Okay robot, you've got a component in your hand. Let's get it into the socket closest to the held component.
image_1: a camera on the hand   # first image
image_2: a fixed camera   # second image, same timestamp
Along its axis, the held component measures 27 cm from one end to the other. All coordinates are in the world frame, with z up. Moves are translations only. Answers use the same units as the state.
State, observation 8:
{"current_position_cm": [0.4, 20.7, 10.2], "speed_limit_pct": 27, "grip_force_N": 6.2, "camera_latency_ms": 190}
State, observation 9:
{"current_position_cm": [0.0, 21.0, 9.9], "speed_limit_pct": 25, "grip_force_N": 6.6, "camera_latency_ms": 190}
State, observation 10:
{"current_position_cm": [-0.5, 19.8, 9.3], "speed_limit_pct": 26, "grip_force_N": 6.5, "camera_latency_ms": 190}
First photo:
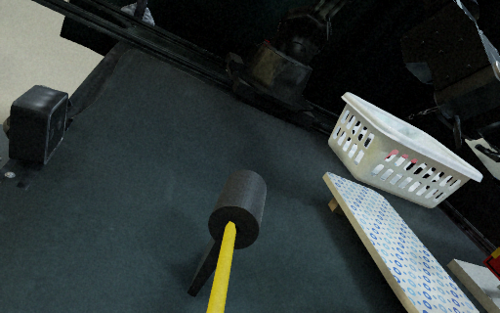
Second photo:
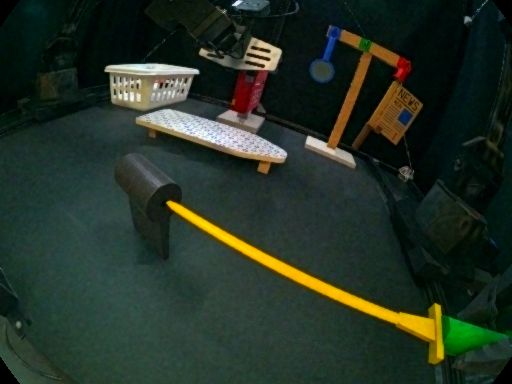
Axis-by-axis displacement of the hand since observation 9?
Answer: [-0.5, -1.2, -0.6]
